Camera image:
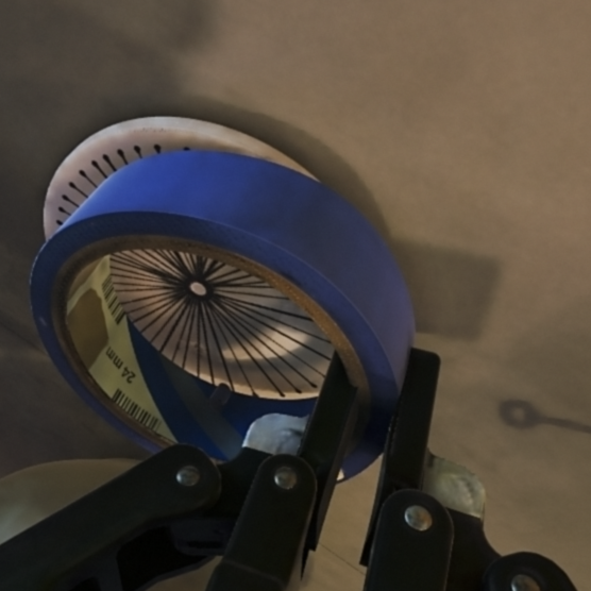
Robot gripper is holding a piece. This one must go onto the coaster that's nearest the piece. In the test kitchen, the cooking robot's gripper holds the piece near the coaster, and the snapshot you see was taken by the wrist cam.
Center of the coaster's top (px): (196, 288)
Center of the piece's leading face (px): (233, 305)
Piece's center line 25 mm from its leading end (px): (198, 373)
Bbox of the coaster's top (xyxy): [42, 130, 376, 406]
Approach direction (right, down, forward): [0.40, -0.65, 0.65]
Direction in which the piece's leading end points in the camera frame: [0.38, -0.63, 0.67]
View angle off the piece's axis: 47°
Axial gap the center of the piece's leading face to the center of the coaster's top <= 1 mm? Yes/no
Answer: No
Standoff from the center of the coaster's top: 9.8 mm
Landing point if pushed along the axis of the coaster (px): (246, 281)
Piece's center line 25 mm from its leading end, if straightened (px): (197, 374)
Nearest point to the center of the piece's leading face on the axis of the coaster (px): (182, 311)
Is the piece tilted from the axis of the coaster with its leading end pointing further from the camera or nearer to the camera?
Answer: Further
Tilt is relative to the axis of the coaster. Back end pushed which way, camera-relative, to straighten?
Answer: Away from the camera.
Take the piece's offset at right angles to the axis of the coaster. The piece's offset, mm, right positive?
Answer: 11.4 mm
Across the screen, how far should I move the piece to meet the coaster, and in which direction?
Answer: 11.4 mm to the left
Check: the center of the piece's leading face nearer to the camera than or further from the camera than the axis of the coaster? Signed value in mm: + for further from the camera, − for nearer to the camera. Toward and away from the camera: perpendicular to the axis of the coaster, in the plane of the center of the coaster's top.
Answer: -13.0
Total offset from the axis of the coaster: 17.3 mm
